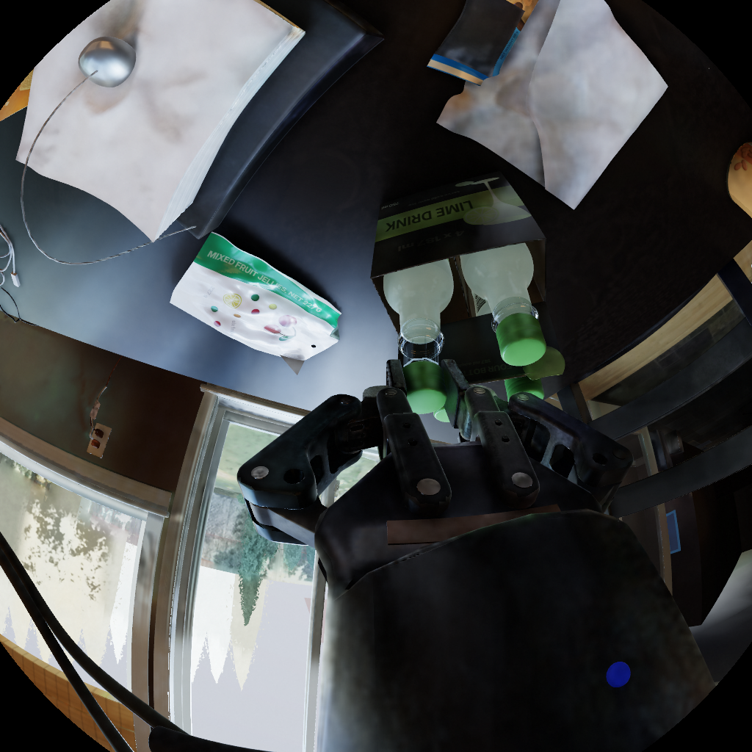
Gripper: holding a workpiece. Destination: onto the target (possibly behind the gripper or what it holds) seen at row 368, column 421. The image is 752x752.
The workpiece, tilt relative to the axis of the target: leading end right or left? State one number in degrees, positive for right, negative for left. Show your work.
Leading end at (420, 375)
10 mm back along its center line: (422, 390)
If it were straight, that would be at (421, 391)
The difference has a component of 1.5 px right
At about 1.89 px/mm, that's 1.5 / 1.89 = 0.8 mm
Its back end leans asin(0.8 / 10) = 5° that way, so its leading end points left
=> -5

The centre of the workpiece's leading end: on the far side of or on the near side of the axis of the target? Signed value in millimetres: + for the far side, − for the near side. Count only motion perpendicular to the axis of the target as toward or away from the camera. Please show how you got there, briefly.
Leading end at (420, 375), target at (421, 368)
Gap along the axis ≈ 4.5 mm
Pushed straight on, it lands at (420, 368)
Its miss has a component of 0.0 px to the far side
Scale that way ≈ 1.04 px/mm
Offset = 0.0 / 1.04 = 0.0 mm
=> 0.0

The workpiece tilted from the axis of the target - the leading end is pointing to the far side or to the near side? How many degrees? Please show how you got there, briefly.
Leading end at (420, 375)
10 mm back along its center line: (422, 390)
If it were straight, that would be at (421, 391)
The difference has a component of 0.7 px to the near side
At about 0.98 px/mm, that's 0.7 / 0.98 = 0.7 mm
Its back end leans asin(0.7 / 10) = 4° that way, so its leading end points to the far side
=> far side, 4°

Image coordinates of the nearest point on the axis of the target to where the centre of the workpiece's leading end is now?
(421, 375)
